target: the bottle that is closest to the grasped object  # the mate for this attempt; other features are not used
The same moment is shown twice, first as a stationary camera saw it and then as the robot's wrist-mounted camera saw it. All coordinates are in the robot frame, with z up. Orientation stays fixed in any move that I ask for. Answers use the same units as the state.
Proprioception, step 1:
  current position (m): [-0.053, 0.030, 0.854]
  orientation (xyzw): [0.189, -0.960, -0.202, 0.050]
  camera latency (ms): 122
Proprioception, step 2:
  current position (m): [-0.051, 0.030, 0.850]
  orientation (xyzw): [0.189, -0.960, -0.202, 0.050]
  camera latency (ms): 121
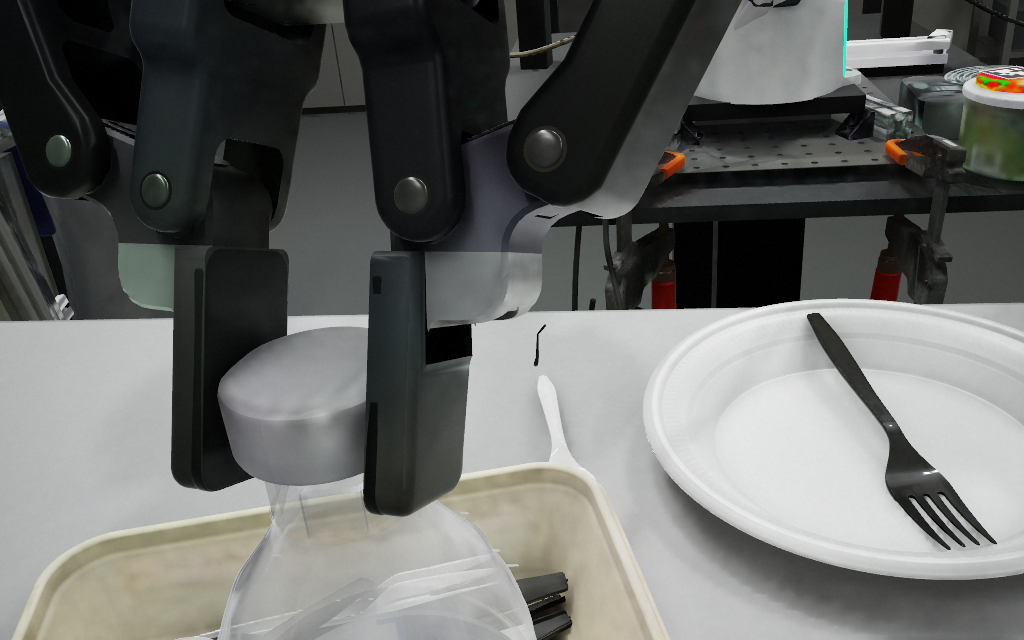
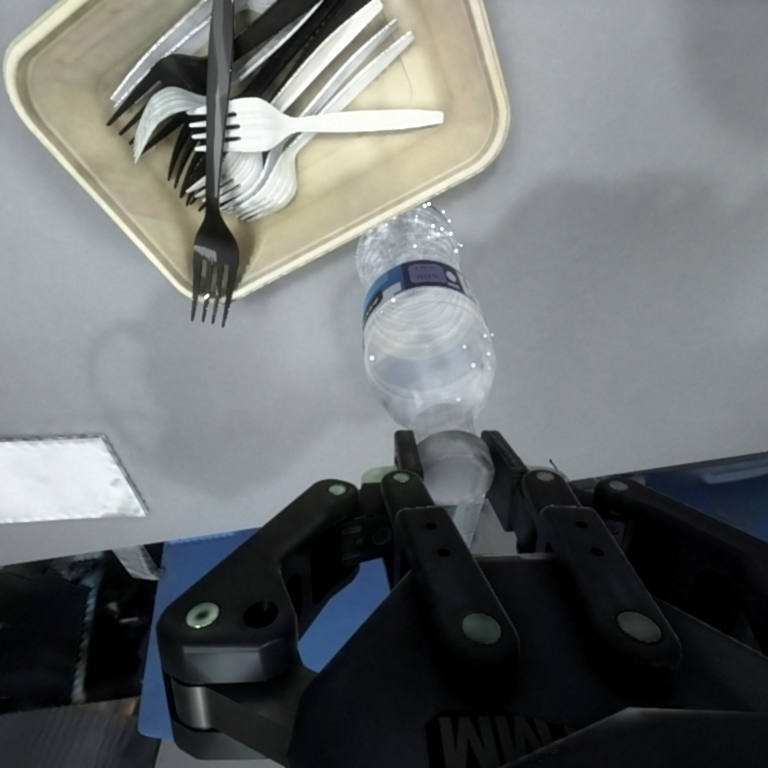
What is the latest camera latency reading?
121 ms
